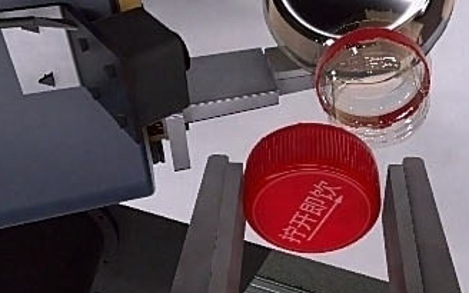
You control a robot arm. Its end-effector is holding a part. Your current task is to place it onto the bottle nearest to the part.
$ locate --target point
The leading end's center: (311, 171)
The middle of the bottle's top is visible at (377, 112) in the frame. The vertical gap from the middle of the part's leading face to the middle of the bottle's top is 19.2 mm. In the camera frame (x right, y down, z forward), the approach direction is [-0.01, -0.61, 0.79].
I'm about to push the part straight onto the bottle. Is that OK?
No. Shift the part 17 mm to the right. Then push it straight on.
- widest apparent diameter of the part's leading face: 132 px
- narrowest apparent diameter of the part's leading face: 95 px
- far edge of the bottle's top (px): (379, 149)
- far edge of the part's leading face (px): (317, 215)
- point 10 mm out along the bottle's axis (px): (381, 138)
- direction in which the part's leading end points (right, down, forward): [0.01, -0.62, 0.79]
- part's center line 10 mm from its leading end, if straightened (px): (312, 204)
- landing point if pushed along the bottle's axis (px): (309, 118)
